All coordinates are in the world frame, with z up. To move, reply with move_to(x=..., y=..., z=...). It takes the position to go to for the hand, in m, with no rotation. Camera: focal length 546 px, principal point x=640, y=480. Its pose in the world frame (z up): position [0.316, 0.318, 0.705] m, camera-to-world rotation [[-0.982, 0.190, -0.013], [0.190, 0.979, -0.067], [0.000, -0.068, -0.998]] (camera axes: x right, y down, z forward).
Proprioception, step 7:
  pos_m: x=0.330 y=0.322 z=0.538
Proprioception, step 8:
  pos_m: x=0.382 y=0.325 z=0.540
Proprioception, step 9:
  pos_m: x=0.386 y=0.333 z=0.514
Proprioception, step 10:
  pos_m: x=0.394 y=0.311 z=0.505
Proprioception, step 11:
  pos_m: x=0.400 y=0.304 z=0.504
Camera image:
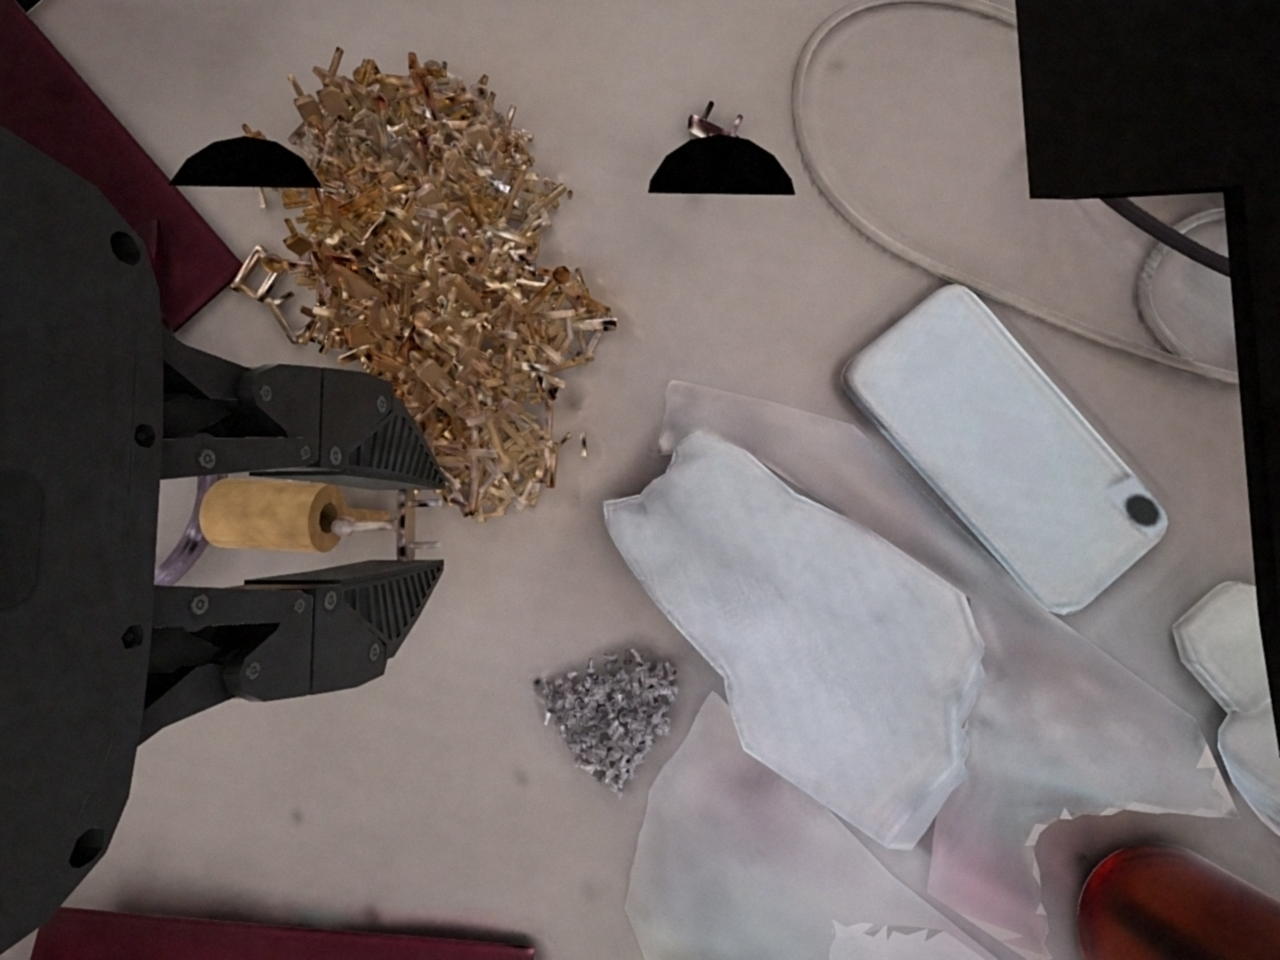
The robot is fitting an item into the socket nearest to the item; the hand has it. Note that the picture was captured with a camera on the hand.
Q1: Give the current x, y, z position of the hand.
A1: x=0.400 y=0.304 z=0.504
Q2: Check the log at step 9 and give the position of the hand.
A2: x=0.386 y=0.333 z=0.514
